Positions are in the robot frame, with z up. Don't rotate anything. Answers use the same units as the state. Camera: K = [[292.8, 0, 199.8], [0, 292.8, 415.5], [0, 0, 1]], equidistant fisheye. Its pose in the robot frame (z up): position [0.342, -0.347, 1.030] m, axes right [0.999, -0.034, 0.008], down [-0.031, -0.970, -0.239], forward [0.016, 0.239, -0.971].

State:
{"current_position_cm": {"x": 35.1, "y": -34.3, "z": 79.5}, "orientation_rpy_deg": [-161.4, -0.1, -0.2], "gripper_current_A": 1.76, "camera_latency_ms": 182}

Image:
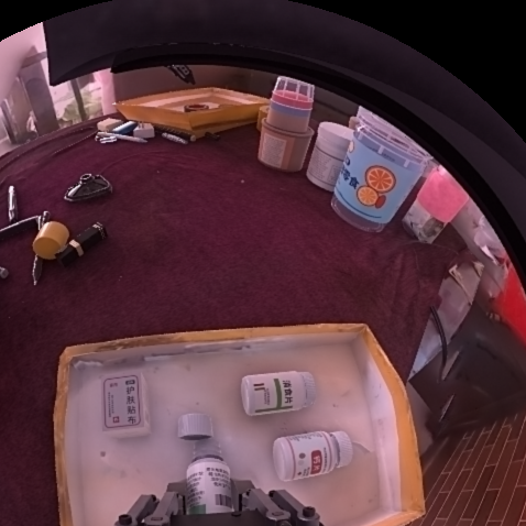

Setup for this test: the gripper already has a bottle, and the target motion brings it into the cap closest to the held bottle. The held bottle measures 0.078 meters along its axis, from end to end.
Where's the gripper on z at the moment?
79.5
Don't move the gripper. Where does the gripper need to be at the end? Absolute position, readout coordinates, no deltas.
{"x": 35.1, "y": -34.3, "z": 79.5}
